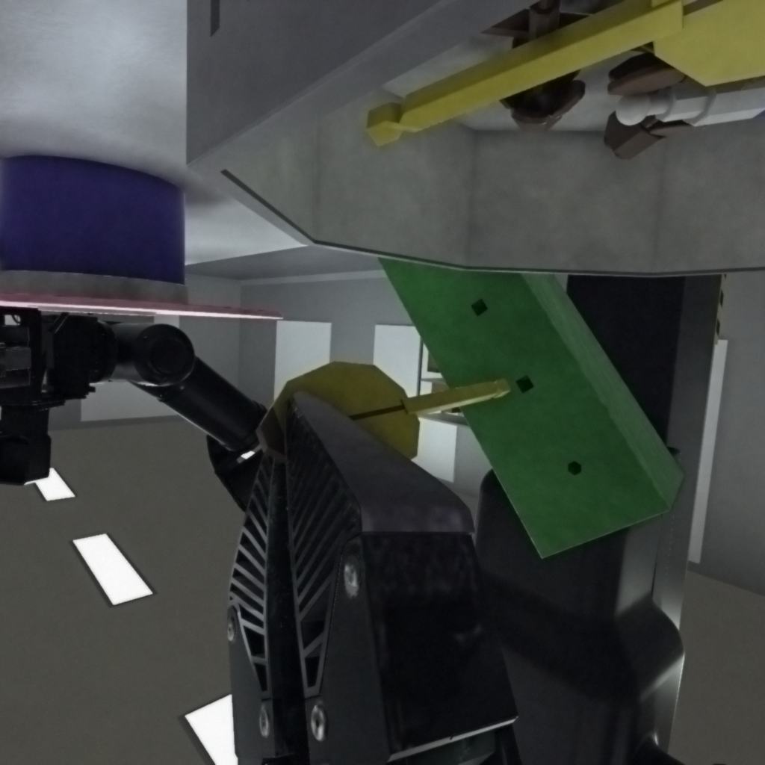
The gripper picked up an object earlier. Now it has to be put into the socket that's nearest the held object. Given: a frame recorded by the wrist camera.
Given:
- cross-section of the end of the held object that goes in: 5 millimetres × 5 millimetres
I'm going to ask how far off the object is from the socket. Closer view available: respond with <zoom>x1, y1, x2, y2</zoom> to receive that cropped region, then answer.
<zoom>420, 310, 550, 440</zoom>
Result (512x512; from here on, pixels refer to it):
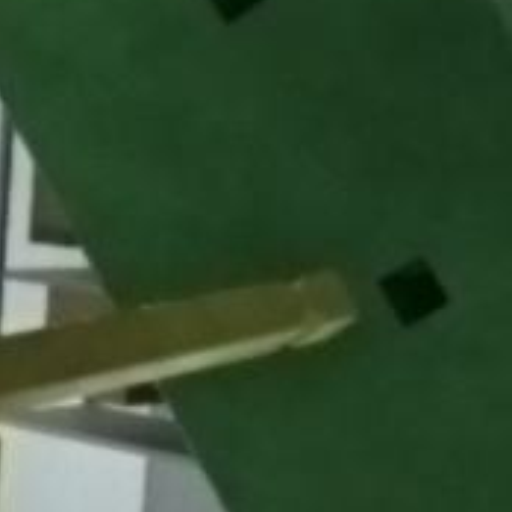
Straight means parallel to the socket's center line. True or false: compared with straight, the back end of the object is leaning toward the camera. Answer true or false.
false
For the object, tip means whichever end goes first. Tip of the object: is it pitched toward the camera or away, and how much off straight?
Toward, 13°
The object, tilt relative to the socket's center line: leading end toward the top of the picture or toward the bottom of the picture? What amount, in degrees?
1° up
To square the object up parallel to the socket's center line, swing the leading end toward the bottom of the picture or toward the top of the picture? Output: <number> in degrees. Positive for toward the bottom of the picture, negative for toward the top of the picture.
1
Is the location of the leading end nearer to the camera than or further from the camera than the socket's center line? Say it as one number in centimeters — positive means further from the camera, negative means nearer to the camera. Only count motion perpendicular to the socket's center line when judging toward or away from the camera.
0.01
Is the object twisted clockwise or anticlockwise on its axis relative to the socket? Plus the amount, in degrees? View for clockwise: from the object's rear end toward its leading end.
0°
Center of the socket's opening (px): (413, 291)
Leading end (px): (329, 305)
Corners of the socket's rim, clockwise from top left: (376, 281), (422, 253), (450, 302), (404, 329)
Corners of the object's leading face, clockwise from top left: (298, 294), (336, 269), (361, 315), (323, 341)
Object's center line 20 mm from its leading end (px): (197, 333)
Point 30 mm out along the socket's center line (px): (300, 312)
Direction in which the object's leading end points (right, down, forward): [0.74, -0.12, 0.67]
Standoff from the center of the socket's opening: 2.23 cm
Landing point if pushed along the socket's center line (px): (411, 290)
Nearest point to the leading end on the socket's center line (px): (331, 306)
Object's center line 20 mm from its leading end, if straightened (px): (242, 321)
